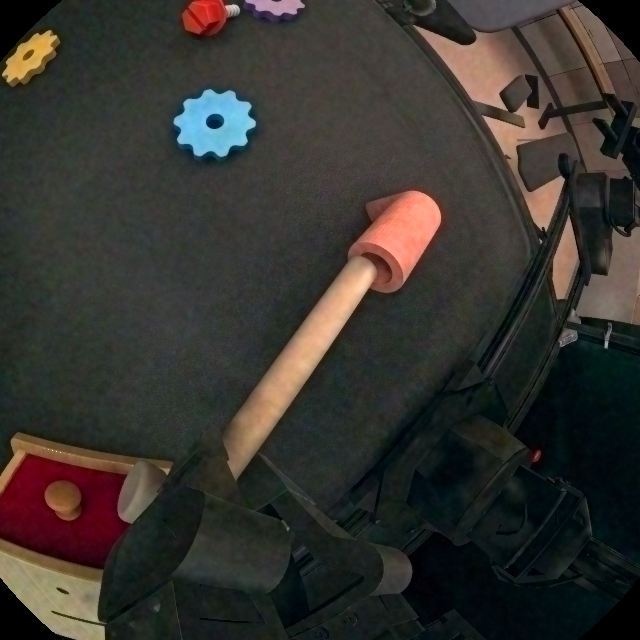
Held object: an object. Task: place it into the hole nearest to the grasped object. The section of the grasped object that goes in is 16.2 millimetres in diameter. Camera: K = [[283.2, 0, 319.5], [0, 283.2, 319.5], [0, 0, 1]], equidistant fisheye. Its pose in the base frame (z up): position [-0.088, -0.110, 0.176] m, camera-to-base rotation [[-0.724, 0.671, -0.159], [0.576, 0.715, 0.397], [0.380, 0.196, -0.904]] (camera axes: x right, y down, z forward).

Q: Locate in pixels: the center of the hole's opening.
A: (374, 268)
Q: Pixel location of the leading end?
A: (364, 265)
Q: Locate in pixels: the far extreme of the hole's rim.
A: (366, 278)
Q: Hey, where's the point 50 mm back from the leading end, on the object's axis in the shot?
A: (309, 345)
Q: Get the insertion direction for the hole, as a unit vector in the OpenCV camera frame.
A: [0.57, -0.70, 0.43]
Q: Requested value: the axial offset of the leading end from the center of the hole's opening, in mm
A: 1 mm
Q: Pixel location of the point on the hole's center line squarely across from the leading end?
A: (374, 269)
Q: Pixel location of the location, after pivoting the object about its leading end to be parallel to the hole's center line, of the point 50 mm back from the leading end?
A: (305, 337)
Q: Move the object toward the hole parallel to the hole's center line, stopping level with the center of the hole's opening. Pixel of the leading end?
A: (365, 264)
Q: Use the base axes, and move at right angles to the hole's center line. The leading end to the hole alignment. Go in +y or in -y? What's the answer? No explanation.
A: +y
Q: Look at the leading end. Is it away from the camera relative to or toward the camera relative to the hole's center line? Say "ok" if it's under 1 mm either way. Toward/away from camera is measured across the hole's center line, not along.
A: away
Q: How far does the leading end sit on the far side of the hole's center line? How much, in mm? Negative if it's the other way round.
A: 2
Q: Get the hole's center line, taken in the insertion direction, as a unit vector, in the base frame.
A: [-0.95, 0.00, -0.31]
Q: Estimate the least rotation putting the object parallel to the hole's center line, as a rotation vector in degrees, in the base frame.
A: [2, -3, -6]
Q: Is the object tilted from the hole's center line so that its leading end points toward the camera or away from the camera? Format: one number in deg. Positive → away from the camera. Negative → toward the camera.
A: -6
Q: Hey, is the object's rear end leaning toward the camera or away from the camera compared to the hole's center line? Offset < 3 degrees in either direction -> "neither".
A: away
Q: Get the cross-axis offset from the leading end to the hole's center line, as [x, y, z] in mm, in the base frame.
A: [-1.2, 3.5, 3.8]
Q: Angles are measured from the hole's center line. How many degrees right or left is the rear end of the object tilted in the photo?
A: 4° right.
